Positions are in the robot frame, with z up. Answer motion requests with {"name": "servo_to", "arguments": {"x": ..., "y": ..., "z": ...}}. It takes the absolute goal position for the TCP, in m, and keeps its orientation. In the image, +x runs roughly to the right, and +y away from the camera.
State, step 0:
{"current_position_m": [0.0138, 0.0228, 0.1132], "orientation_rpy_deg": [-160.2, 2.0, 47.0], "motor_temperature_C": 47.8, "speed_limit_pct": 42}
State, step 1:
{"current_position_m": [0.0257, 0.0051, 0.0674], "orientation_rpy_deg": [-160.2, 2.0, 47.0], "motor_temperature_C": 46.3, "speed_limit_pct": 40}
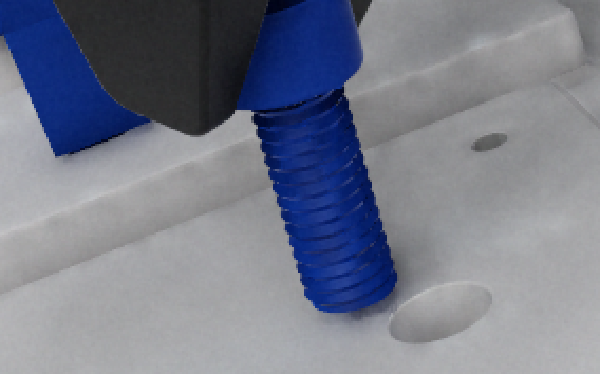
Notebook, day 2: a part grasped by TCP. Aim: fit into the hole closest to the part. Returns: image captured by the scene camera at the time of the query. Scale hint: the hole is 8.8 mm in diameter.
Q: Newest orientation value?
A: [-160.2, 2.0, 47.0]
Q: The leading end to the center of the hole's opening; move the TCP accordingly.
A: {"name": "servo_to", "arguments": {"x": 0.0325, "y": -0.0007, "z": 0.0658}}
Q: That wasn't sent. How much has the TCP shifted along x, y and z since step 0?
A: [0.0119, -0.0177, -0.0458]
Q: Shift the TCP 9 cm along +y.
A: {"name": "servo_to", "arguments": {"x": 0.0257, "y": 0.0951, "z": 0.0674}}
